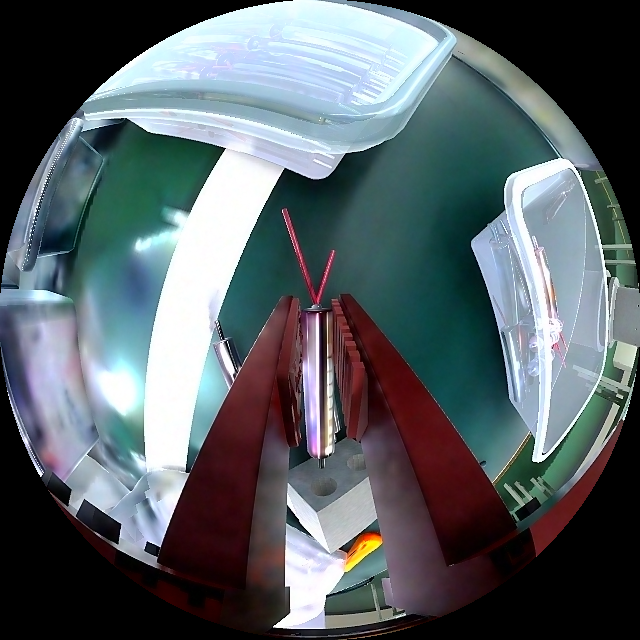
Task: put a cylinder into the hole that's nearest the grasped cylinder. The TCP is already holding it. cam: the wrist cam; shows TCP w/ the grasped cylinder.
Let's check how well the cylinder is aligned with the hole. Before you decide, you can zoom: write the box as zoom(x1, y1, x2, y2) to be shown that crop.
zoom(250, 400, 380, 530)
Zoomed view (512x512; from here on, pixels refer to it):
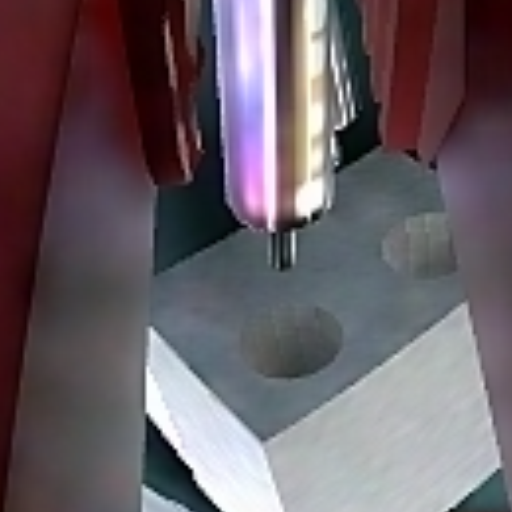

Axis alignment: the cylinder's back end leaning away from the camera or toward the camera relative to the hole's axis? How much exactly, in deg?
0 degrees

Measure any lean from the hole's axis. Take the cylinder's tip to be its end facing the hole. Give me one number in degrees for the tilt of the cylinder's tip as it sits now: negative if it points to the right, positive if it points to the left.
+6°

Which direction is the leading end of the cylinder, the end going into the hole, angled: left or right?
left

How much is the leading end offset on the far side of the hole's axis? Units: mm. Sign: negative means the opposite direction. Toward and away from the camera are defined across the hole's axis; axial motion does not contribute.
2.4

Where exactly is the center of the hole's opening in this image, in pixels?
(290, 340)

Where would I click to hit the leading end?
(281, 263)

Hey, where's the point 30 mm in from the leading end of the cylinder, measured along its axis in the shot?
(273, 55)

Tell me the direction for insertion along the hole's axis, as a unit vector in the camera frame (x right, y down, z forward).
[0.13, 0.98, 0.16]

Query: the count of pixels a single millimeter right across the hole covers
8.3

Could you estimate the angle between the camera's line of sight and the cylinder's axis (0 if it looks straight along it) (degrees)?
44 degrees

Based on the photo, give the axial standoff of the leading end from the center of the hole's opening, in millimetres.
12.1 mm

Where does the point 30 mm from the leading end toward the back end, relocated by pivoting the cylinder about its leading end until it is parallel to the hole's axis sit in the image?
(241, 60)

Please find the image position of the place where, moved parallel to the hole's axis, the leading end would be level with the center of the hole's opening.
(294, 325)

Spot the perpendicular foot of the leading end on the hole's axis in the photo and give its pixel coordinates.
(277, 279)
